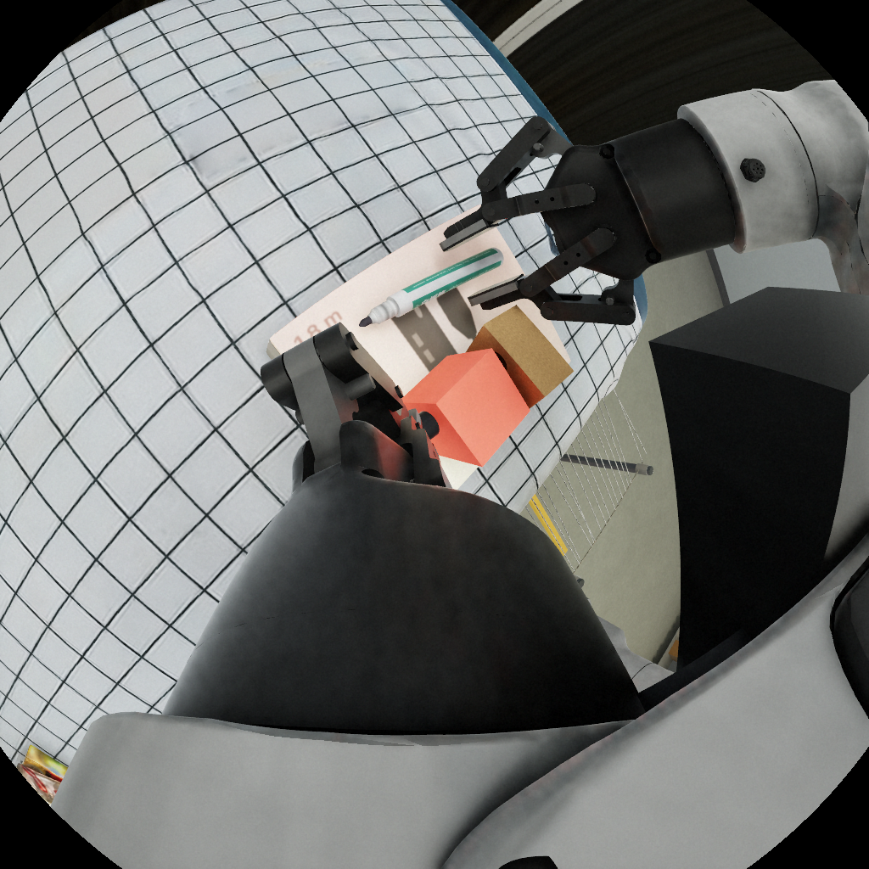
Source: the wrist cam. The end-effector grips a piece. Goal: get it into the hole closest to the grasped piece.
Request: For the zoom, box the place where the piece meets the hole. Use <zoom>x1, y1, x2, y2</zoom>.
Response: <zoom>400, 300, 550, 450</zoom>
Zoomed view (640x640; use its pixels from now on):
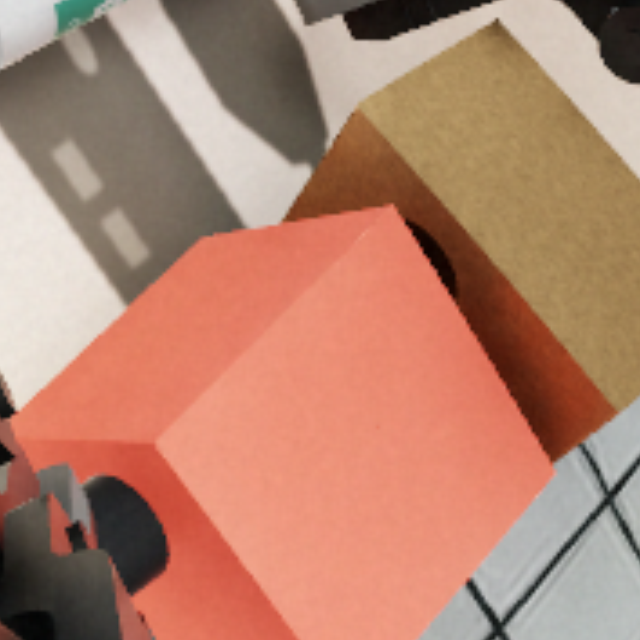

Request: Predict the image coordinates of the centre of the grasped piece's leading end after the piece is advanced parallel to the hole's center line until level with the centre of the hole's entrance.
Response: (439, 293)

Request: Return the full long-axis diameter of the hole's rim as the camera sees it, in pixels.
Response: 116 px

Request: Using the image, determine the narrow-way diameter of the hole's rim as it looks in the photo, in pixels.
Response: 67 px

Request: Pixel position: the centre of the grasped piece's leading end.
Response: (126, 525)

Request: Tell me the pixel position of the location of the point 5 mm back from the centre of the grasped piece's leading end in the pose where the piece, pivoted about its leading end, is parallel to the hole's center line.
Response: (98, 547)

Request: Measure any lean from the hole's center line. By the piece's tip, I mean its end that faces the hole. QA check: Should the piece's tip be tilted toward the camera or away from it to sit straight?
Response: The tip should be tilted 9° toward the camera.

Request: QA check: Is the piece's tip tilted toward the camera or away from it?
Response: The tip is tilted 9° away from the camera.

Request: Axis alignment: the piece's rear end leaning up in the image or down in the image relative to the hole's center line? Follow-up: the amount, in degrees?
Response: Up, 1°

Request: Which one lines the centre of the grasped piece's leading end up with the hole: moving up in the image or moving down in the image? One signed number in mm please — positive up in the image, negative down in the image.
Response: 5

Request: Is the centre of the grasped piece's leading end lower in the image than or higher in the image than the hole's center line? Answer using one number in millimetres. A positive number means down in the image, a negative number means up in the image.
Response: 5

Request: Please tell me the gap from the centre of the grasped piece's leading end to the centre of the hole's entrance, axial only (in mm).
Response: 62 mm

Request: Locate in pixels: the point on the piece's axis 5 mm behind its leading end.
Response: (99, 545)

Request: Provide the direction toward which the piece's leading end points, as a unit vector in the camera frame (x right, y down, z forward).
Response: [0.69, -0.52, 0.51]

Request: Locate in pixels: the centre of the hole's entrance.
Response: (413, 268)

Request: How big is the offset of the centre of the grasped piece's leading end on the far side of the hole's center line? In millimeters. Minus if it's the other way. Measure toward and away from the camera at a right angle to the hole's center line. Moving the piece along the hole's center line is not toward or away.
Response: -2

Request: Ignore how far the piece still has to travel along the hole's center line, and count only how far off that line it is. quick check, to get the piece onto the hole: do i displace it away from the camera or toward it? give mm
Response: away from the camera, 2 mm

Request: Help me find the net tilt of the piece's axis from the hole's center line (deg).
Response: 9°
